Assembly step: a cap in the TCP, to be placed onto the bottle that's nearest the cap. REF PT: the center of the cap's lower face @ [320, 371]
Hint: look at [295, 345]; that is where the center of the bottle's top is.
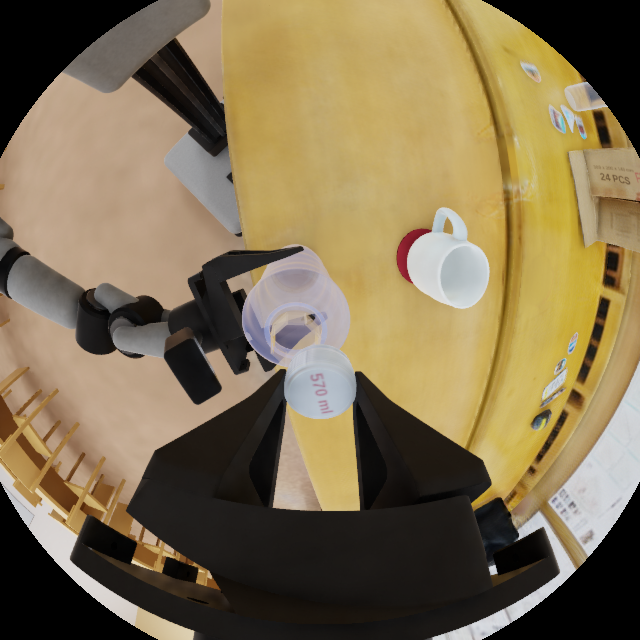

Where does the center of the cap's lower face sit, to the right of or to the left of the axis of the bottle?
right
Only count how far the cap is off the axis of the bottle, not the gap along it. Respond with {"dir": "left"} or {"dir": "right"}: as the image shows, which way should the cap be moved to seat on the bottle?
{"dir": "left"}
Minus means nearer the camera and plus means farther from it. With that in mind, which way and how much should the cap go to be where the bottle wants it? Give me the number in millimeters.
-10.9 mm
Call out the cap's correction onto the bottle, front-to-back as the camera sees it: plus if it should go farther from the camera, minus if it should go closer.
-10.9 mm
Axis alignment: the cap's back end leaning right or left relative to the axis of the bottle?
left
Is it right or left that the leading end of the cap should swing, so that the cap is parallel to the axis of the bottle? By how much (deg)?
left, 6°
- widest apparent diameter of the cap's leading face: 63 px
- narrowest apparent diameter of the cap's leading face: 52 px
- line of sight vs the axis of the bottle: 28°
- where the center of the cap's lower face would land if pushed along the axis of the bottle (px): [318, 361]
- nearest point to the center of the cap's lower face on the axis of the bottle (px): [295, 355]
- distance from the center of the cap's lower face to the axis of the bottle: 15.7 mm
